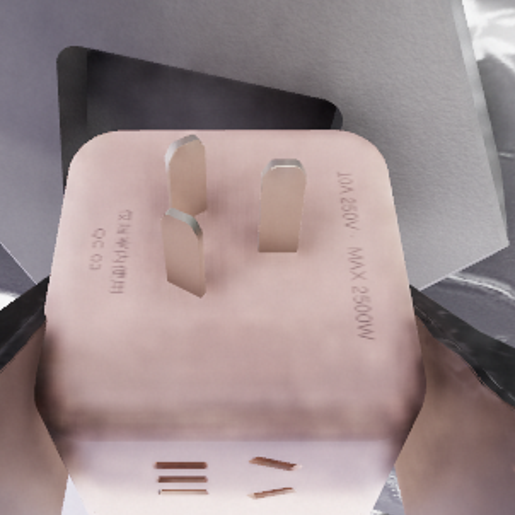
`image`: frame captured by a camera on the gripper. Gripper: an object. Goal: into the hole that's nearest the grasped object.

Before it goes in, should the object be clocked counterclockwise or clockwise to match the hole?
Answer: clockwise

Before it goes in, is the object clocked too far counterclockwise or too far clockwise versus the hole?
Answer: counterclockwise

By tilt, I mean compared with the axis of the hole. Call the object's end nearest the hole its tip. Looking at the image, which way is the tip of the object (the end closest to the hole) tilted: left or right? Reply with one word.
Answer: left

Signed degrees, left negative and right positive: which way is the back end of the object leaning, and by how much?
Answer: +11°

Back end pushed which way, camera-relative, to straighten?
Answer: Toward the camera.

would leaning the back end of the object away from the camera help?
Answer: no

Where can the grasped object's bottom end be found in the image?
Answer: (228, 213)

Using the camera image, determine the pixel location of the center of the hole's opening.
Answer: (187, 176)

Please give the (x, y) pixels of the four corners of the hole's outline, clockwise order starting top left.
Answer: (55, 40), (348, 104), (291, 282), (65, 230)

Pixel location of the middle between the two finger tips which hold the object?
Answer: (228, 263)

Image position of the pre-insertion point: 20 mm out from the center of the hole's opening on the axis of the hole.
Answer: (166, 244)

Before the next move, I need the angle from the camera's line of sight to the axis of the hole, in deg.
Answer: 47°

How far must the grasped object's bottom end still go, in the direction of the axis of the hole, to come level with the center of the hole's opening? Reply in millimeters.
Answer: 8.6 mm

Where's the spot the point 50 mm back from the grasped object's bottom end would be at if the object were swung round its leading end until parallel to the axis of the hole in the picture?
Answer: (173, 433)

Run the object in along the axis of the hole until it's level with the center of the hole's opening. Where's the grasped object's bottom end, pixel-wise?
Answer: (235, 184)

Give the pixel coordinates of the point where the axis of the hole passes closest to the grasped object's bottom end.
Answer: (178, 204)

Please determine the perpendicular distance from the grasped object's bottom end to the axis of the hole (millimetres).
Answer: 10.8 mm
